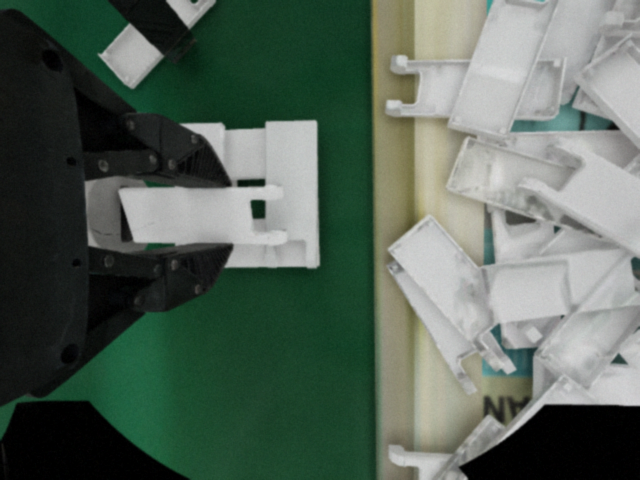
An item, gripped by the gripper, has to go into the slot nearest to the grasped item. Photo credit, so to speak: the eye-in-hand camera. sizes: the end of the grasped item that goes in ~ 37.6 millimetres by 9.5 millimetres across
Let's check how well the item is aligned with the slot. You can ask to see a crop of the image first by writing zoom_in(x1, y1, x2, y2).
zoom_in(80, 130, 330, 380)
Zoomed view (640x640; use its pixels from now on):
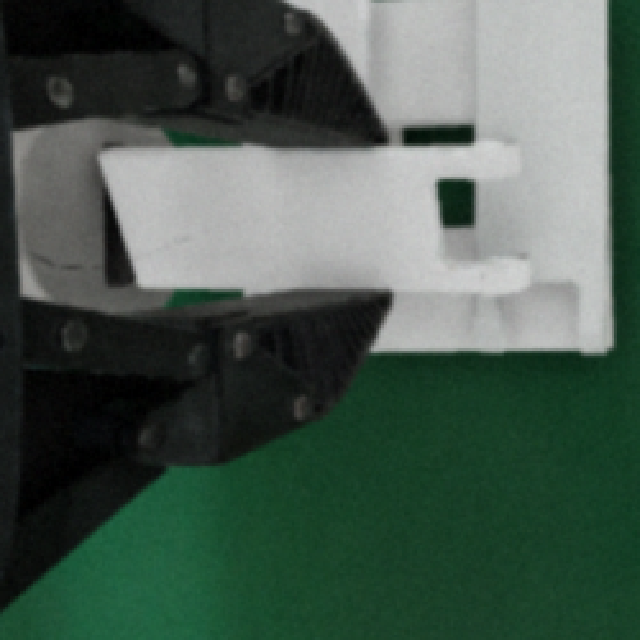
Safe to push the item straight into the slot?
No. Roll the item 21° clockwise, as seen from its back end. Move the item 0.9 mm up in the image. Then slide it straight in.
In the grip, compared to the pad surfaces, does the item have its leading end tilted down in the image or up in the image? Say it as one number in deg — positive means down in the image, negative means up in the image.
0
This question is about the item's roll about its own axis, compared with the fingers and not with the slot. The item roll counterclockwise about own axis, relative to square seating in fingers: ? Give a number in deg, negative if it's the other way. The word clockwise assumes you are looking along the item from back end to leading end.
19
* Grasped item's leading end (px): (128, 218)
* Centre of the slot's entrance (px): (119, 215)
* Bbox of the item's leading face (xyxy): [94, 148, 157, 287]
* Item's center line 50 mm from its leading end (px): (305, 219)
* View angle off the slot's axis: 51°
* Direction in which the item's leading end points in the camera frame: [-0.99, -0.02, 0.12]
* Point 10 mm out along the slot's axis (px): (154, 215)
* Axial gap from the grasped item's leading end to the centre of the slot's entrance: 2.7 mm
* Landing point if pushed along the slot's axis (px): (118, 218)
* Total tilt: 2°
